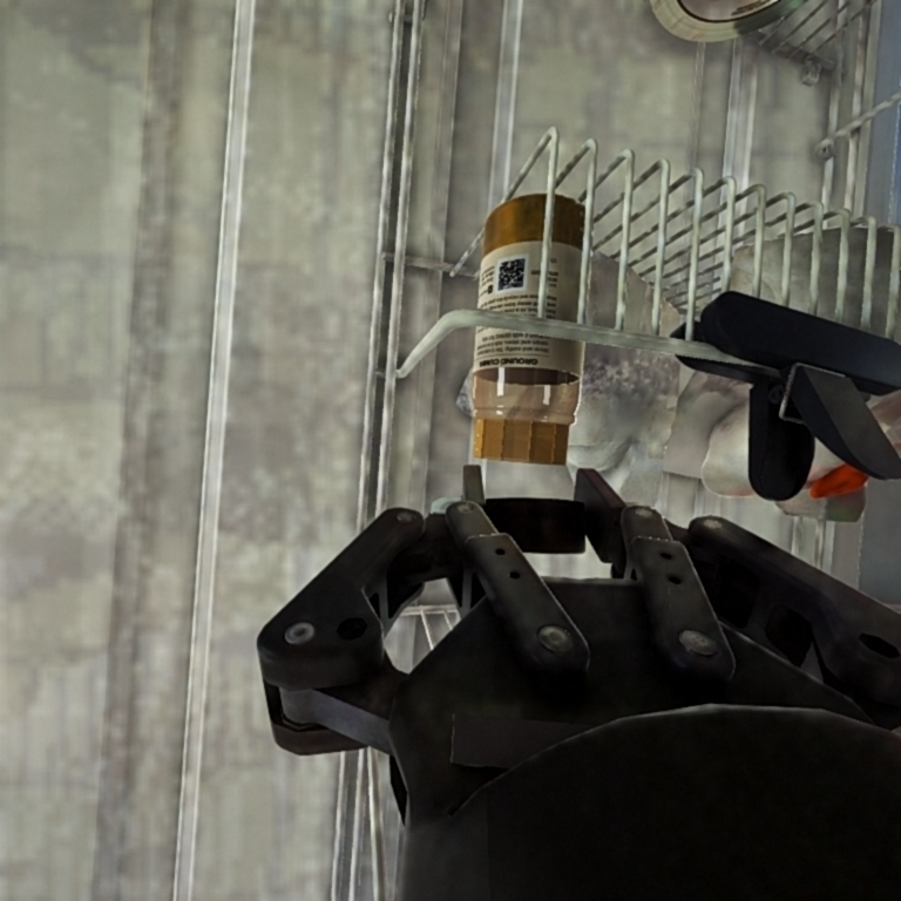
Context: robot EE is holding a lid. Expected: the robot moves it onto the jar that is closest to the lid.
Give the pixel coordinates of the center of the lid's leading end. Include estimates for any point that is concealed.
[528, 503]
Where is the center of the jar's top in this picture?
[519, 460]
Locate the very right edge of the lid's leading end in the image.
[584, 504]
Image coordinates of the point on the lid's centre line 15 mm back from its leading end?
[528, 539]
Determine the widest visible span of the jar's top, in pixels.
93 px
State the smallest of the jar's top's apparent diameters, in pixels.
3 px
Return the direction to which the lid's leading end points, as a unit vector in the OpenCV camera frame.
[0.04, -0.98, 0.21]
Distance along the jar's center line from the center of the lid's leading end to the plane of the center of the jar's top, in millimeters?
17 mm
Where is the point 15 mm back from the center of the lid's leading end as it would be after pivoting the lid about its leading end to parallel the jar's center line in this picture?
[525, 538]
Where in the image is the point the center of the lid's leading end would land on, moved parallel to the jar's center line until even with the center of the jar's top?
[532, 461]
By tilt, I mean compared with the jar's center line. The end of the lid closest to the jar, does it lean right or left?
It leans left.
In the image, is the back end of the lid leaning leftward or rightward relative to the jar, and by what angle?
Rightward, 5°
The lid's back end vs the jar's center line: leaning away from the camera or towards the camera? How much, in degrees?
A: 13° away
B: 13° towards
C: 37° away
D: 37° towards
B
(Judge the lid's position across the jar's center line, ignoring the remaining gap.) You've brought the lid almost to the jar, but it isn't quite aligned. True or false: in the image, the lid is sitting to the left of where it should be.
False
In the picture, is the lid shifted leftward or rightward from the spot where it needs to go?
It's shifted rightward.
